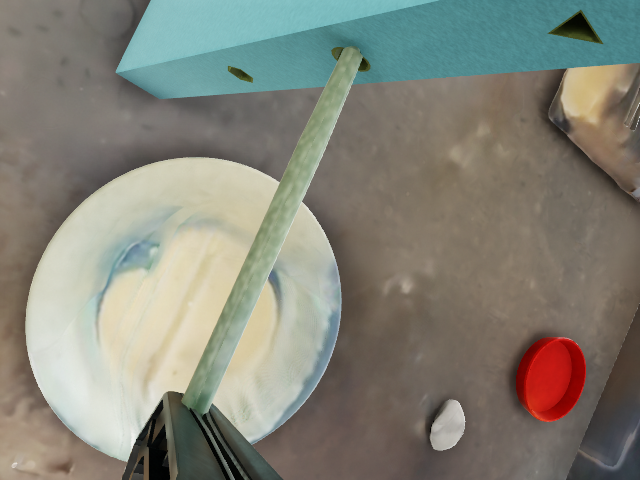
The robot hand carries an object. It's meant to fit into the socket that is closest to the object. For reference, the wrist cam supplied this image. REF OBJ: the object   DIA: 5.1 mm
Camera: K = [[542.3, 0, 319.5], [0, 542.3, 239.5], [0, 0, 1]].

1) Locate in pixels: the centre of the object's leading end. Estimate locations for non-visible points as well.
(355, 48)

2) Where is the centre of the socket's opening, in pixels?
(350, 59)

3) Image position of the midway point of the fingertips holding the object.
(174, 425)

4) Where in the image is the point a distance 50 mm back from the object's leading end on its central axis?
(247, 289)

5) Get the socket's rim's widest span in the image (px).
38 px

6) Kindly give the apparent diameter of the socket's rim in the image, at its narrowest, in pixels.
16 px

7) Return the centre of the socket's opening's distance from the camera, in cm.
11.6 cm

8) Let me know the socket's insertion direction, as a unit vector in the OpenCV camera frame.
[0.40, -0.91, 0.09]

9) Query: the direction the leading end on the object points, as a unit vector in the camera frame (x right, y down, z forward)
[0.40, -0.91, 0.08]

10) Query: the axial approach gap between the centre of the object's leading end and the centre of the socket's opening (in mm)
0.3 mm

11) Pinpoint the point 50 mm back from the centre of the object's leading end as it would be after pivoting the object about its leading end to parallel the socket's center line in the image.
(246, 289)

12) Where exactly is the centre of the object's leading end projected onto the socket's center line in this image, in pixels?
(350, 60)

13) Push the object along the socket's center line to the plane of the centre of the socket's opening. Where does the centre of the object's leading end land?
(355, 47)

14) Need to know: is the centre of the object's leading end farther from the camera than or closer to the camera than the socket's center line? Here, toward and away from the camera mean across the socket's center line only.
closer

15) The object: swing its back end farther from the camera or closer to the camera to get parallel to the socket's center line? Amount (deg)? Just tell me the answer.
closer, 0.5 degrees
